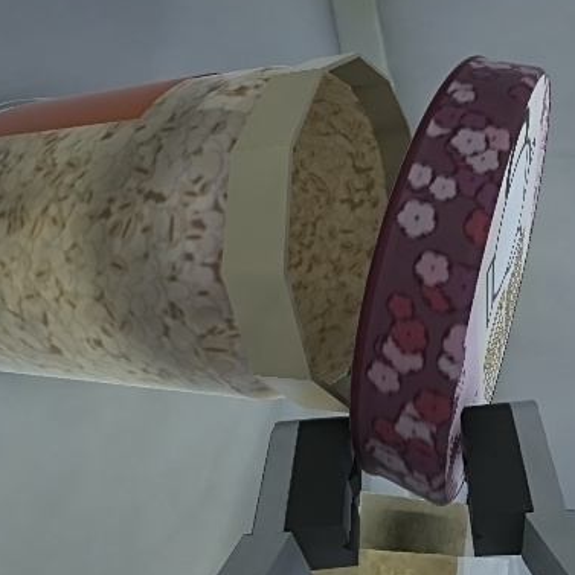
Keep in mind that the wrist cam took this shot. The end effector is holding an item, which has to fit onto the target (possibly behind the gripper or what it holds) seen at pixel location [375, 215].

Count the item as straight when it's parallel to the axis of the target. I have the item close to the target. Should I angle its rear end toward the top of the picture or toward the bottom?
Top

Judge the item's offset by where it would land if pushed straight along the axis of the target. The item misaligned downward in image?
Yes

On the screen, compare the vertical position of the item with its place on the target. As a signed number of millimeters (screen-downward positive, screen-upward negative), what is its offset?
+8 mm

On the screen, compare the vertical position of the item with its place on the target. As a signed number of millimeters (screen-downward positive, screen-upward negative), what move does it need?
-8 mm
